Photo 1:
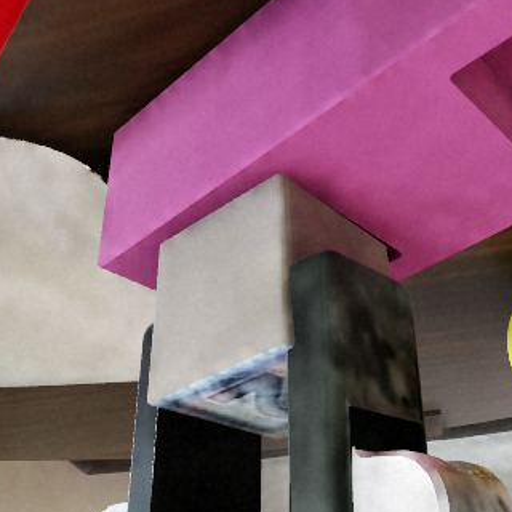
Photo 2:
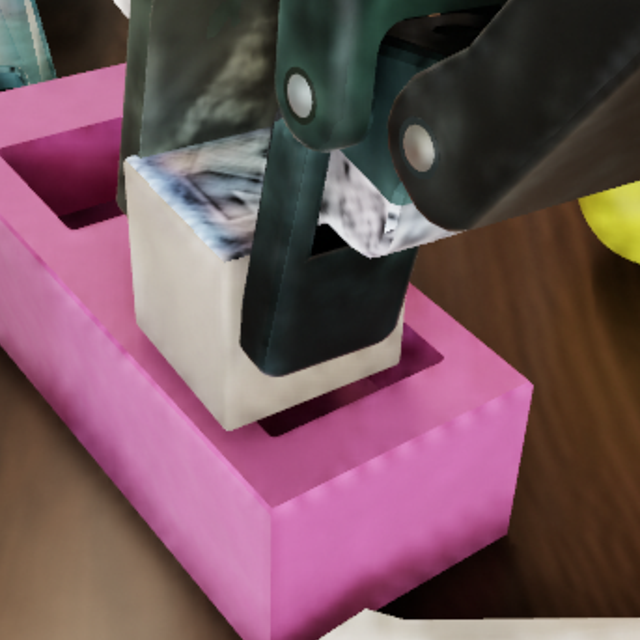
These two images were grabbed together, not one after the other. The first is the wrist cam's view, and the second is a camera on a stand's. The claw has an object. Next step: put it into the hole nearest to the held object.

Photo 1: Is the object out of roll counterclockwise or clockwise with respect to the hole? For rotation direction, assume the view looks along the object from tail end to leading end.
clockwise
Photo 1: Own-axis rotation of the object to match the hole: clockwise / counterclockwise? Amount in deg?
2 deg counterclockwise
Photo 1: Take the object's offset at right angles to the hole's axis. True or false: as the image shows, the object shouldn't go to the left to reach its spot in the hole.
True
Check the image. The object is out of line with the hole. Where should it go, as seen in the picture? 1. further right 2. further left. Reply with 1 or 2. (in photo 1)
1
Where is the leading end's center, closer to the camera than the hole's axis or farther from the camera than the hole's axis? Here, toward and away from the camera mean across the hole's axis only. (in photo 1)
closer
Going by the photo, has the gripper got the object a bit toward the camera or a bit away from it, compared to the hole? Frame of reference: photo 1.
A bit toward the camera, 5.3 mm.
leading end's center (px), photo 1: [275, 243]
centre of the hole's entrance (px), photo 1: [290, 256]
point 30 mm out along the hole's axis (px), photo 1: [300, 418]
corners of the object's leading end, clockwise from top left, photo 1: [157, 242], [278, 168], [387, 244], [273, 300]
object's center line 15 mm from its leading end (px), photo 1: [280, 321]
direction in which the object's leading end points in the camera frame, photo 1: [-0.08, -0.82, 0.56]
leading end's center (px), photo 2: [268, 345]
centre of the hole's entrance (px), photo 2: [307, 342]
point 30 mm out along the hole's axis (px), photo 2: [312, 166]
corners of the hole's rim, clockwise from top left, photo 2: [163, 326], [335, 262], [448, 358], [272, 439]
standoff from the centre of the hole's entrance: 0.8 mm
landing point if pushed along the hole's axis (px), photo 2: [268, 349]
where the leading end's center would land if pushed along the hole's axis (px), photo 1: [275, 239]
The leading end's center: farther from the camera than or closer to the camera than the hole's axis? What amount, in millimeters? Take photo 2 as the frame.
1.6 mm closer
